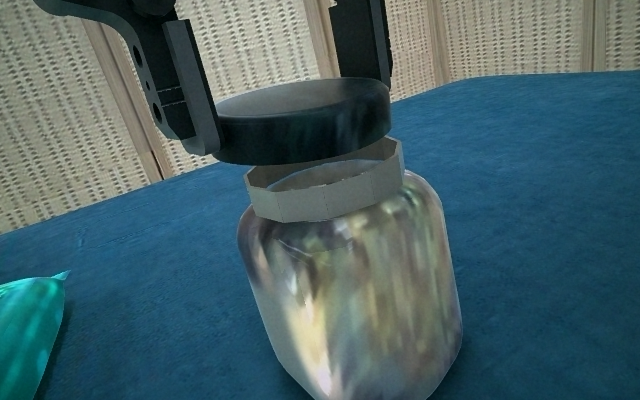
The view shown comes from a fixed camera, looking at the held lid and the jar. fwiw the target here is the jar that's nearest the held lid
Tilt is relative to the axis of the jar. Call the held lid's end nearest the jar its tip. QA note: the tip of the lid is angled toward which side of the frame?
Left
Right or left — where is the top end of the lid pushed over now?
It is pushed over to the right.
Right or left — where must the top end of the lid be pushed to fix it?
It must be pushed to the left.
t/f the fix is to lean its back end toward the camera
false
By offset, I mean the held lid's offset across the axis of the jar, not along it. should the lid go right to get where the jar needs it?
yes
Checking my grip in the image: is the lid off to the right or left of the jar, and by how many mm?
Left, 5 mm
